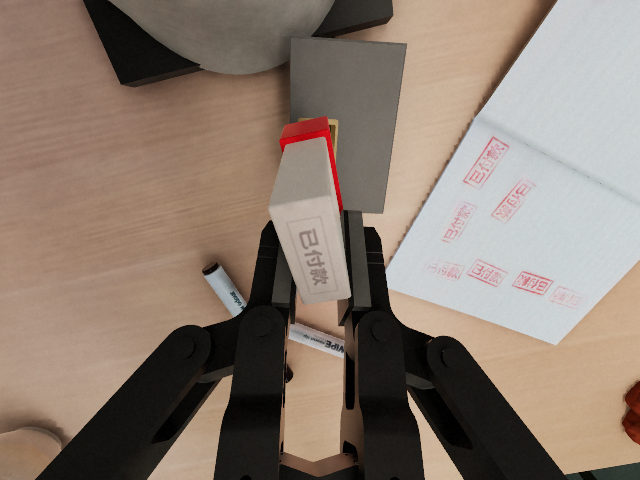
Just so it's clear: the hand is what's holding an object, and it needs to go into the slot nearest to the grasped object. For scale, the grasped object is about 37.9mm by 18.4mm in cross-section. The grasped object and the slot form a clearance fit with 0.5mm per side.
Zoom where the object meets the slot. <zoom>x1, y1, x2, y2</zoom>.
<zoom>180, 40, 450, 310</zoom>
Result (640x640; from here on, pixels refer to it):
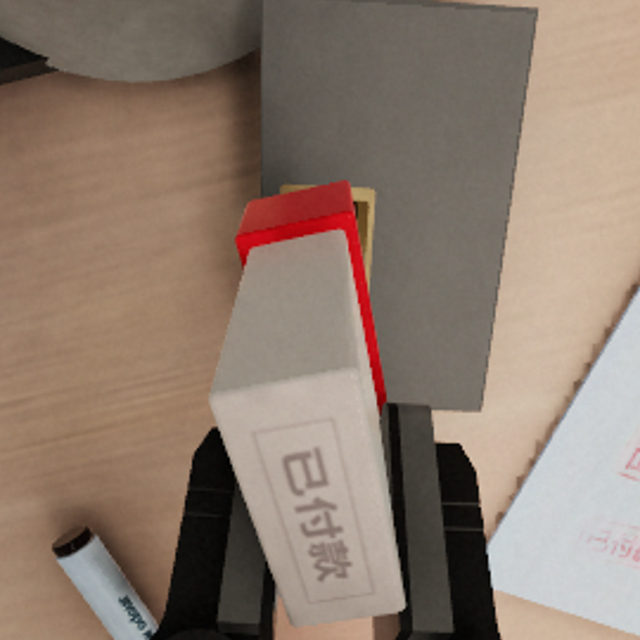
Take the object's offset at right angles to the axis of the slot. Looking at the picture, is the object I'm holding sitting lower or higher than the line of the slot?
higher
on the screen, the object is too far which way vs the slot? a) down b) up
b
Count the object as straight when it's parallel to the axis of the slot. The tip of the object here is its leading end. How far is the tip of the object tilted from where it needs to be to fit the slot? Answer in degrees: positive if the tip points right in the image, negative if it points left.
+2°
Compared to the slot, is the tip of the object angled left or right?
Right.
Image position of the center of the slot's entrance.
(324, 285)
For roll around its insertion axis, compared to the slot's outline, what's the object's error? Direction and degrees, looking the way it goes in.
Counterclockwise 14°
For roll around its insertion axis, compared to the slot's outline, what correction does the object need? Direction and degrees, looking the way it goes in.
Clockwise 14°
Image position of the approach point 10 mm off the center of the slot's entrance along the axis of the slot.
(326, 291)
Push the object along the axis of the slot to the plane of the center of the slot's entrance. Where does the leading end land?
(315, 273)
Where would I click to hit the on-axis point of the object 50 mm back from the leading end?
(319, 438)
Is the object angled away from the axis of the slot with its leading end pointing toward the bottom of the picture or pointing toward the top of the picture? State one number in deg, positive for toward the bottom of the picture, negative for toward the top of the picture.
-14
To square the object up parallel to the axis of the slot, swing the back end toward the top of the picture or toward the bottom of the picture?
up
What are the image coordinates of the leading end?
(319, 293)
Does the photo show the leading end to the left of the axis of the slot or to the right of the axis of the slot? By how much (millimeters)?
left, 2 mm
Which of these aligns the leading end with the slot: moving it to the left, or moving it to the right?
right
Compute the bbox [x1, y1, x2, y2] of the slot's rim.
[283, 196, 369, 365]
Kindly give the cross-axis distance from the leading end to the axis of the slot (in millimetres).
3 mm
